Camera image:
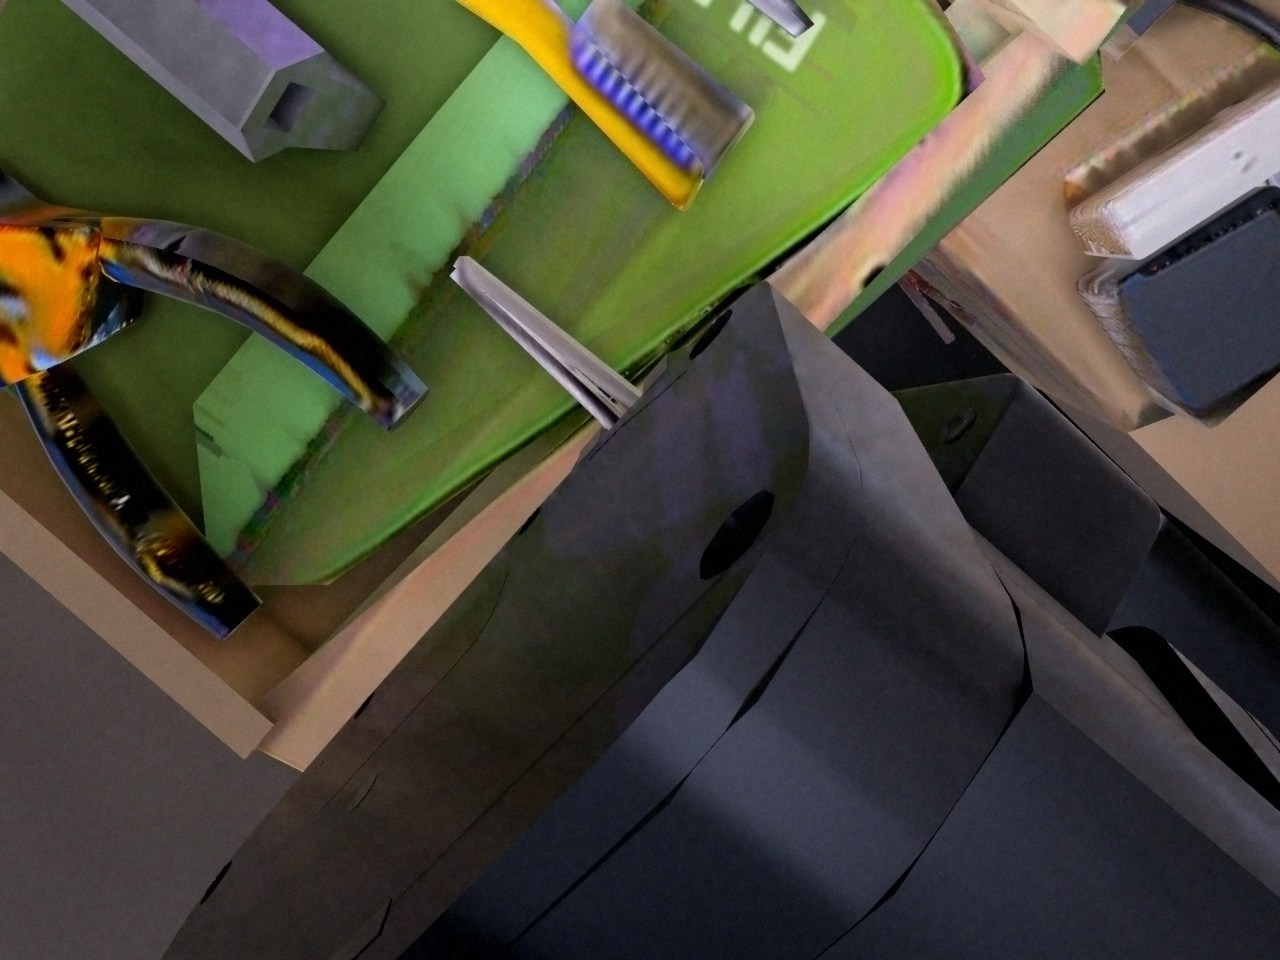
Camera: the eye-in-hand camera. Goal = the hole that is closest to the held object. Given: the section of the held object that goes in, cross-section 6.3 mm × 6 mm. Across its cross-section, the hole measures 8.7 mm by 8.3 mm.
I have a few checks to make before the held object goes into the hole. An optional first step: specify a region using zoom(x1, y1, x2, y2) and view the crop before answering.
zoom(180, 10, 590, 420)
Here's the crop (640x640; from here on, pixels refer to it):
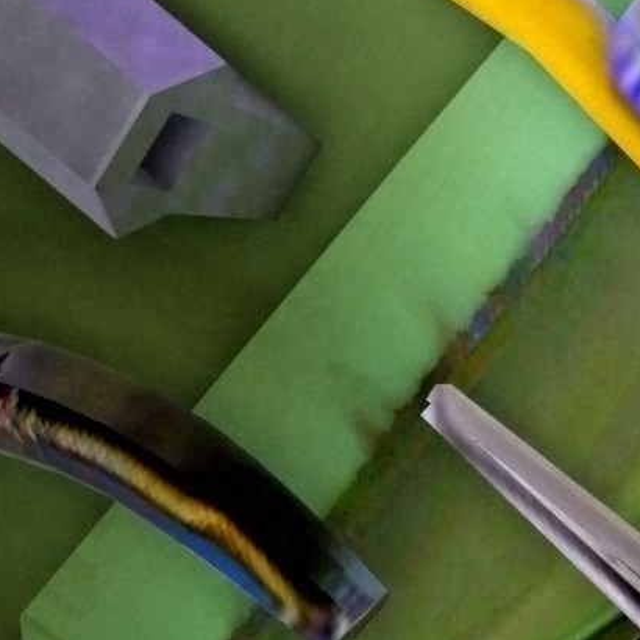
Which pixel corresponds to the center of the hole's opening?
[170, 153]
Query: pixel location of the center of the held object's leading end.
[433, 397]
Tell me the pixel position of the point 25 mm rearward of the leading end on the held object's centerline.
[606, 545]
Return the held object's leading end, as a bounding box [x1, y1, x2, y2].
[415, 383, 452, 411]
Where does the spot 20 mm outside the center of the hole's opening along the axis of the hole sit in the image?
[319, 279]
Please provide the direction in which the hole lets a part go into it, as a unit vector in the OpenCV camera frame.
[-0.76, -0.64, -0.03]
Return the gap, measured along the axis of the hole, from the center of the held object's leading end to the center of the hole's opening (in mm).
34.4 mm
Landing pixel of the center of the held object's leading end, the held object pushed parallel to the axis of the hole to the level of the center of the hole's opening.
[192, 193]
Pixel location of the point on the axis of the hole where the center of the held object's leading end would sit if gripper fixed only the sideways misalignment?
[426, 369]
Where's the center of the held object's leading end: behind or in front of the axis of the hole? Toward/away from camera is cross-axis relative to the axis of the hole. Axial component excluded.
Behind
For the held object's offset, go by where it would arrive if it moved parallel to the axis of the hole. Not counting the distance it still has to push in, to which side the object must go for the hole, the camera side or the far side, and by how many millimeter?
To the camera side, 9.6 mm.
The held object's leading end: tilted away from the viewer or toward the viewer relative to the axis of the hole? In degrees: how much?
Toward, 1.3 degrees
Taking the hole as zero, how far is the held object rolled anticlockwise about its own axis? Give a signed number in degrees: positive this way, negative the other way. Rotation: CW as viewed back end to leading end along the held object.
-3.7
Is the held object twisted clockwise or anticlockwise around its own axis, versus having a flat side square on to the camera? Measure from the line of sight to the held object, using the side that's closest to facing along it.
Anticlockwise
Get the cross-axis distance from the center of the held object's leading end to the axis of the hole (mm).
9.8 mm
